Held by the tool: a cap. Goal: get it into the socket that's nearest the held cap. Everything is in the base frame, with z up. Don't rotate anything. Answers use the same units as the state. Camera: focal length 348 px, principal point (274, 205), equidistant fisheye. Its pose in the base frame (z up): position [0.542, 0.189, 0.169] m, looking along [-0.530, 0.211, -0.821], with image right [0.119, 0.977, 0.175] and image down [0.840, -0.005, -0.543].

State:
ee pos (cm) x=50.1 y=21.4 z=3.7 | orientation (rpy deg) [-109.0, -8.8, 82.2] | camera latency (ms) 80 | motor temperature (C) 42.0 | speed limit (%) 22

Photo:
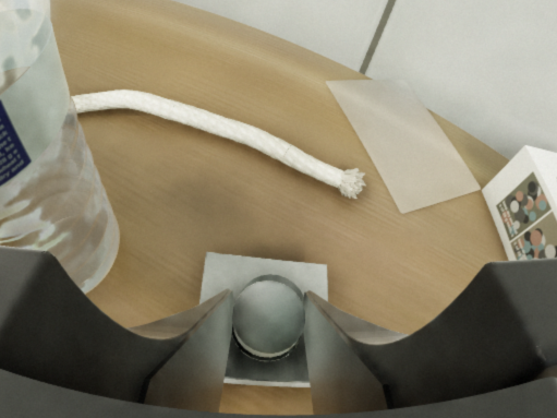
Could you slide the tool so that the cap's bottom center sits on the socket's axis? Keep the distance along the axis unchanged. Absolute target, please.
x=49.4 y=21.8 z=3.7

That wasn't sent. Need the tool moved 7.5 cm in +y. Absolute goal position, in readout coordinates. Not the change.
x=50.1 y=28.9 z=3.7
